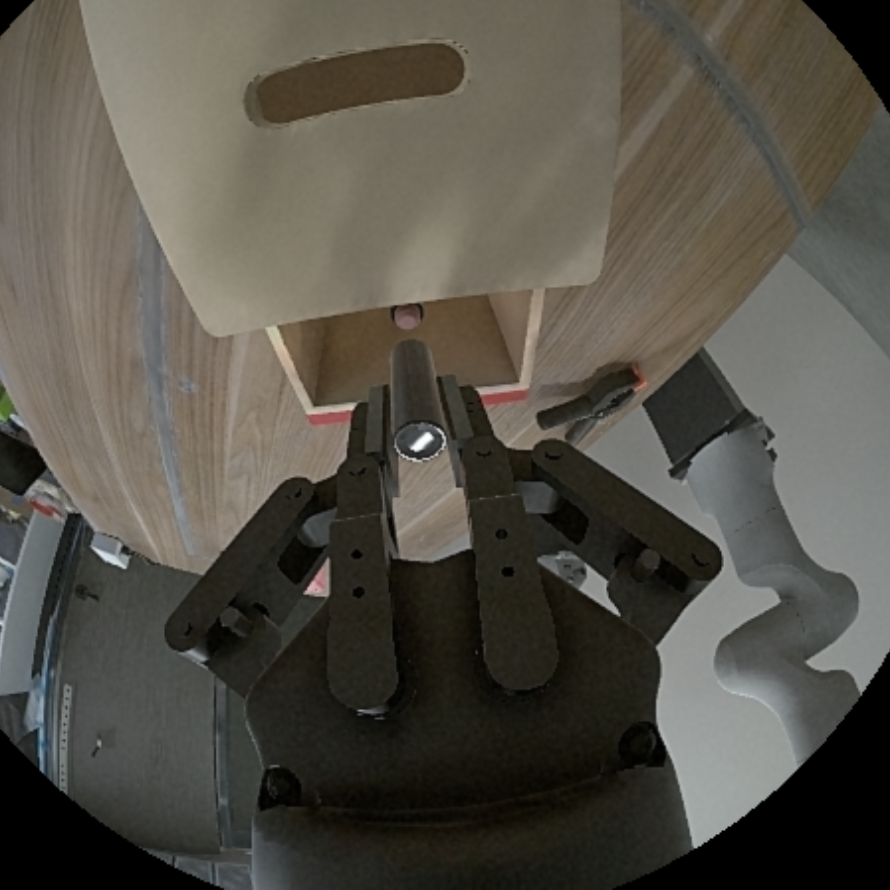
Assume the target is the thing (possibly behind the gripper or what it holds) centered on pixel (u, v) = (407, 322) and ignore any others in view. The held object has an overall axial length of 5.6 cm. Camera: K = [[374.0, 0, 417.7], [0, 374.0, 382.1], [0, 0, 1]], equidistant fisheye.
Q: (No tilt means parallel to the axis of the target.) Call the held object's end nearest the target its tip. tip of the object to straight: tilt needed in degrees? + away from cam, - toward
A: -14°

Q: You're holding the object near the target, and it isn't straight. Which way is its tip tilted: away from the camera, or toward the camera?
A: away

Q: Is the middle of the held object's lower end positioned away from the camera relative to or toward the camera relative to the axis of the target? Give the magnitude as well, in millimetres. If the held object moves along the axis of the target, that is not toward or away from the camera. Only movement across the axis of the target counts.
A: away, 10.1 mm

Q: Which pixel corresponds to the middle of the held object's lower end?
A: [410, 357]

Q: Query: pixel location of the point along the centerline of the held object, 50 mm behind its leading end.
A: [418, 430]

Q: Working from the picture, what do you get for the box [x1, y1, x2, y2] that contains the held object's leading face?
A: [390, 339, 431, 375]

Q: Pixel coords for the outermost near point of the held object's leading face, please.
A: [409, 339]

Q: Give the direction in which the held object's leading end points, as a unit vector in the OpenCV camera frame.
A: [-0.07, -0.54, 0.84]

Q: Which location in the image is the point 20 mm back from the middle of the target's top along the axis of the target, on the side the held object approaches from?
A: [410, 352]

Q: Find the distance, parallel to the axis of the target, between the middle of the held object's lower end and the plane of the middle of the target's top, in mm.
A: 12.6 mm

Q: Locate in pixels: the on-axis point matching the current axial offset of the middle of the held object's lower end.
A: [409, 340]

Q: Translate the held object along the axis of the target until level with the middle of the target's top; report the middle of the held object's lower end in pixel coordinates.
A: [409, 339]
